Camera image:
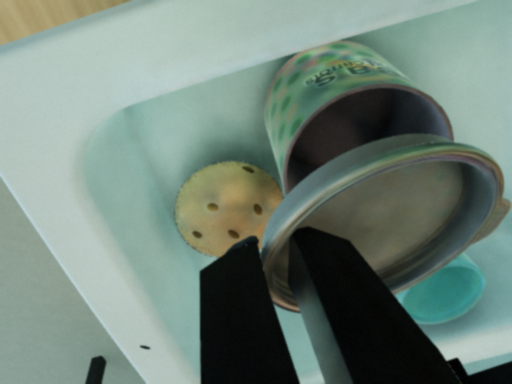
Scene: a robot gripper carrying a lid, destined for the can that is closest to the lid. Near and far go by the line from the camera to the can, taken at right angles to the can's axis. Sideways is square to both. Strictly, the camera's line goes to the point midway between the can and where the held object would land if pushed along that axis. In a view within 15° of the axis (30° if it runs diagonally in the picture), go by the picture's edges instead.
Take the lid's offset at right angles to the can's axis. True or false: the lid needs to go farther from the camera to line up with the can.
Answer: True

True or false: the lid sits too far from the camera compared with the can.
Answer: False

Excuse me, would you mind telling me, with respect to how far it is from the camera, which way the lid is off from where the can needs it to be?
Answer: Too near the camera

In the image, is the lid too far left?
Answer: Yes

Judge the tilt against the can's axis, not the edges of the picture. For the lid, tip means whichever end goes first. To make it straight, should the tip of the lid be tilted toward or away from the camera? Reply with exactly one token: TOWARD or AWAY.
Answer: AWAY
